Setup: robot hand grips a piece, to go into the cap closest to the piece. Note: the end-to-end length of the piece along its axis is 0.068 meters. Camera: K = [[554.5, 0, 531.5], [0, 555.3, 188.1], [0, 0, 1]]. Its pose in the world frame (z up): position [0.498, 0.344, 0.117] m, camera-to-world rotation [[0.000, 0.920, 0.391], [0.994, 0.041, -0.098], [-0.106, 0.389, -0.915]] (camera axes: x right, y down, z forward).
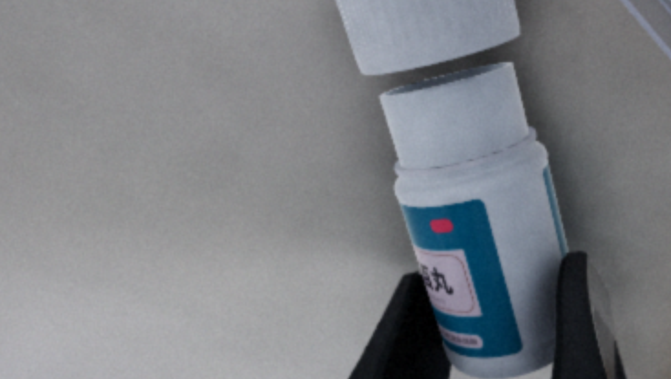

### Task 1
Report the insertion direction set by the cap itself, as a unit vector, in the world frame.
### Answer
[-0.97, -0.22, 0.00]
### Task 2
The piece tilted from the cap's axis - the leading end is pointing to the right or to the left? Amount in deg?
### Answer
1° right
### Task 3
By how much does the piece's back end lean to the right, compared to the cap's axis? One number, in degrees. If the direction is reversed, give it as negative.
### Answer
-1
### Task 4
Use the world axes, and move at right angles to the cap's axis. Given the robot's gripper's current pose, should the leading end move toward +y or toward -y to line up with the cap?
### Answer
+y
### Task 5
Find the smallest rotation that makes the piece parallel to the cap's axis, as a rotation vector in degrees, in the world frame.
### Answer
[-1, 4, -1]
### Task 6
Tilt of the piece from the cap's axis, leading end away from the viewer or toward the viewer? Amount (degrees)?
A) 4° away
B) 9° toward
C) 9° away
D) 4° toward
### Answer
A
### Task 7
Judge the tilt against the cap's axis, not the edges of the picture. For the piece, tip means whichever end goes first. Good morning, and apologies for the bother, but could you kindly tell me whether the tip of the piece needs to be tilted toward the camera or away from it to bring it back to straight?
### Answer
Toward
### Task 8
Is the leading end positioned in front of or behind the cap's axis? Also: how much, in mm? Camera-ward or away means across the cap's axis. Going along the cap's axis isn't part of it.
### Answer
Hard to tell from this view: probably between 2.0 mm in front and 15.0 mm behind. I'd look again from closer, or from another side.
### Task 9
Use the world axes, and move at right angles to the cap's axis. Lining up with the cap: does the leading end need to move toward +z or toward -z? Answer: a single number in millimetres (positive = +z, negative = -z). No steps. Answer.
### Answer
1.4
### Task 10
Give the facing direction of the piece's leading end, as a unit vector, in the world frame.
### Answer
[-0.97, -0.23, -0.07]
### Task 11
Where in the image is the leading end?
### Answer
(446, 78)
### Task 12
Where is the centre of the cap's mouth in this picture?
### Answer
(441, 52)
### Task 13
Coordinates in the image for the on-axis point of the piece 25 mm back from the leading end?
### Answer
(474, 182)
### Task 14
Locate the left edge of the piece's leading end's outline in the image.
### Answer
(379, 95)
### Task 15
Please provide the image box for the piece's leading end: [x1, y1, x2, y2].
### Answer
[379, 62, 512, 96]
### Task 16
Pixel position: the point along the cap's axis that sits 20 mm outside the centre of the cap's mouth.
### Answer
(466, 138)
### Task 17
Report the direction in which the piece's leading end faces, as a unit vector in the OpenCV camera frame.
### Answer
[-0.22, -0.93, -0.29]
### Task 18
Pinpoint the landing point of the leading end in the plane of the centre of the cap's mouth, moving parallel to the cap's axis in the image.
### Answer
(439, 52)
